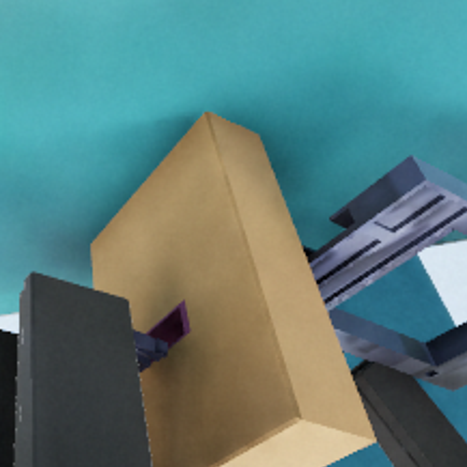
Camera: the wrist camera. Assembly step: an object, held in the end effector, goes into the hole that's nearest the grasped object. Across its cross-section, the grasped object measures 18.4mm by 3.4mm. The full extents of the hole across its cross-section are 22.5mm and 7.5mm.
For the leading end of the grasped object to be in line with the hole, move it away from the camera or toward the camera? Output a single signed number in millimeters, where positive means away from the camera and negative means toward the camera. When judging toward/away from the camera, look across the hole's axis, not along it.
2
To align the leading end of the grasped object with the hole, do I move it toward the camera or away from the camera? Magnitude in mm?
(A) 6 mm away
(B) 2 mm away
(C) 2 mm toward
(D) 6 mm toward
B
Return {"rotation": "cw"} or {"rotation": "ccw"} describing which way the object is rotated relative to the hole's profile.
{"rotation": "cw"}
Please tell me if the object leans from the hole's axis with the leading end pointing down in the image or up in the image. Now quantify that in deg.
6° down
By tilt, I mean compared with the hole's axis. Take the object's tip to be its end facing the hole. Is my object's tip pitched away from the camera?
No.
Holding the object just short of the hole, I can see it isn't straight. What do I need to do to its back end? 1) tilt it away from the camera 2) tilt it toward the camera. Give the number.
2
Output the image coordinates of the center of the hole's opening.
(153, 343)
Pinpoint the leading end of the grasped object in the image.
(144, 364)
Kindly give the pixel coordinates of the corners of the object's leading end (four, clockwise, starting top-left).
(122, 371), (167, 342), (167, 356), (121, 383)
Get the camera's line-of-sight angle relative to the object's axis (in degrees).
62
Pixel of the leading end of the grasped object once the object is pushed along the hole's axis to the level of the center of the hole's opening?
(153, 366)
